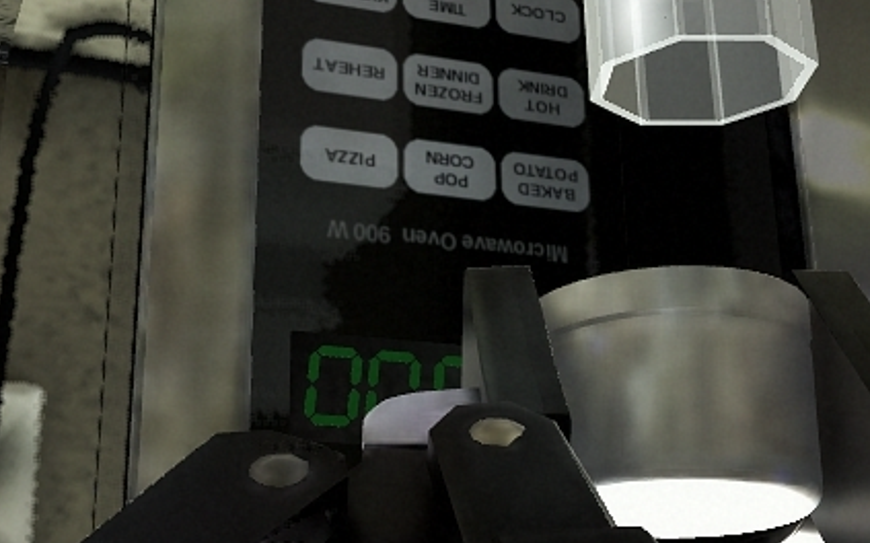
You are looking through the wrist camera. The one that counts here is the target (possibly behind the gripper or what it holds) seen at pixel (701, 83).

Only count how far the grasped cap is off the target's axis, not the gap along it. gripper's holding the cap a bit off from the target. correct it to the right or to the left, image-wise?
to the right

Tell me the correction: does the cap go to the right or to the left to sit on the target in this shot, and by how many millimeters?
To the right, 6.4 millimeters

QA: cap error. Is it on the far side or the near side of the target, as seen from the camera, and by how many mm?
Far side, 1.7 mm

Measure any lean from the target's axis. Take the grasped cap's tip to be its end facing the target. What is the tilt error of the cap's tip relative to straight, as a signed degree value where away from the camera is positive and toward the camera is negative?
+4°
